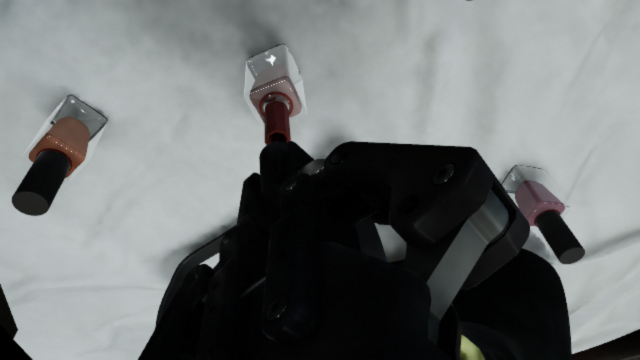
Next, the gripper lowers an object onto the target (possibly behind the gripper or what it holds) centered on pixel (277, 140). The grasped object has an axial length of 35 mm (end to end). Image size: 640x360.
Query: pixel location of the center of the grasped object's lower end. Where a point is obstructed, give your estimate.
(278, 158)
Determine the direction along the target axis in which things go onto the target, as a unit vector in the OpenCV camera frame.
[-0.10, -0.64, 0.76]
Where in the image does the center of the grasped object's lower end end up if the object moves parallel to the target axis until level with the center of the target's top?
(277, 136)
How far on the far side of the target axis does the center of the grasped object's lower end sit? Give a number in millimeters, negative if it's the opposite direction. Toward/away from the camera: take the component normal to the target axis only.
-2.7
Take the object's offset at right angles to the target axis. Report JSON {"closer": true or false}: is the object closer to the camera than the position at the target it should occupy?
{"closer": true}
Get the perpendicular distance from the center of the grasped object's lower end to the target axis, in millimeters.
2.7 mm
